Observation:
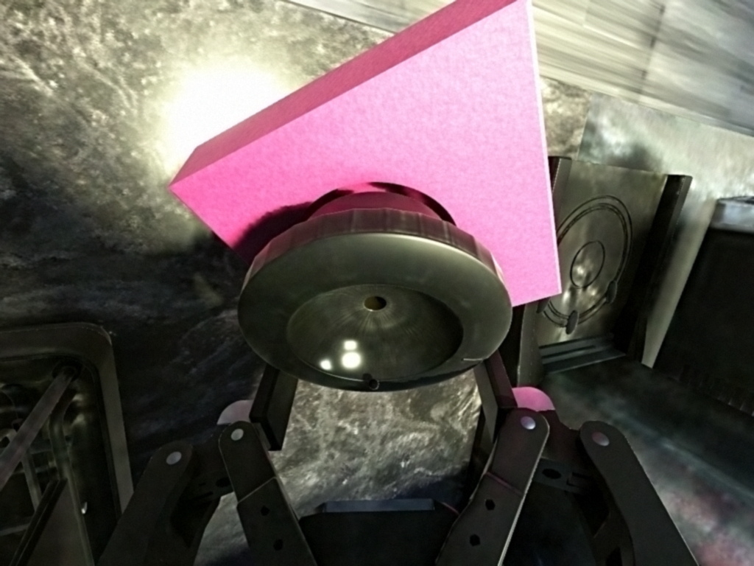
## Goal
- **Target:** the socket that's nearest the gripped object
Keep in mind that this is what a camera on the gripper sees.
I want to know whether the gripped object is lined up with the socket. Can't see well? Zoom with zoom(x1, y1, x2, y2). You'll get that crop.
zoom(180, 70, 540, 430)
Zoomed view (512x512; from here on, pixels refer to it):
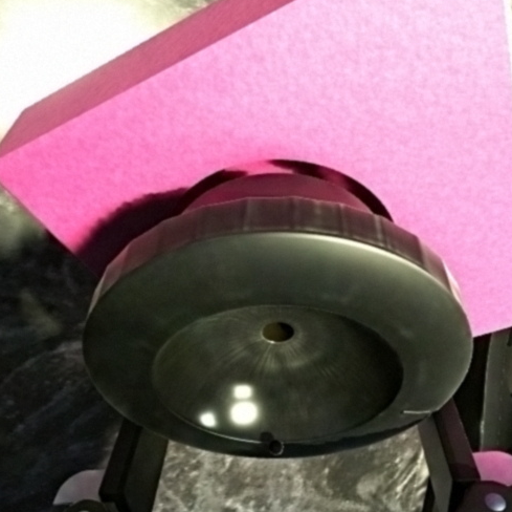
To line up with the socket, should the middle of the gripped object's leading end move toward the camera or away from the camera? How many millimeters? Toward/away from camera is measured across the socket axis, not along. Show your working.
Leading end at (277, 264), socket at (276, 269)
Gap along the axis ≈ 1.5 mm
Pushed straight in, it lands at (277, 261)
Its miss has a component of 7.5 px toward the camera
Scale that way ≈ 2.45 px/mm
Offset = 7.5 / 2.45 = 3.1 mm
Answer: Away, 3.1 mm
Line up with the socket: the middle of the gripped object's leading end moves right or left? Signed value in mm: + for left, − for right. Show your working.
Leading end at (277, 264), socket at (276, 269)
Gap along the axis ≈ 1.5 mm
Pushed straight in, it lands at (277, 261)
Its miss has a component of 1.7 px right
Scale that way ≈ 3.32 px/mm
Offset = 1.7 / 3.32 = 0.5 mm
Answer: +0.5
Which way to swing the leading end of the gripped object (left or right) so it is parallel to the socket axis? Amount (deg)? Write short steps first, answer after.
Leading end at (277, 264)
30 mm back along its center line: (277, 346)
If it were straight, that would be at (280, 345)
The difference has a component of 3.0 px left
At about 3.92 px/mm, that's 3.0 / 3.92 = 0.8 mm
Its back end leans asin(0.8 / 30) = 2° that way, so its leading end points right
Answer: Left, 2°
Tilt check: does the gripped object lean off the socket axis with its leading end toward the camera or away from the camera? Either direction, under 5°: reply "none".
none
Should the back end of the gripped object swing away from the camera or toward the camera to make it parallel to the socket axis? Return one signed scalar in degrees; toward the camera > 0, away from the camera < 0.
+1
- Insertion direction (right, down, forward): [-0.03, -0.73, 0.68]
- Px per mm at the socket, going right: 3.3
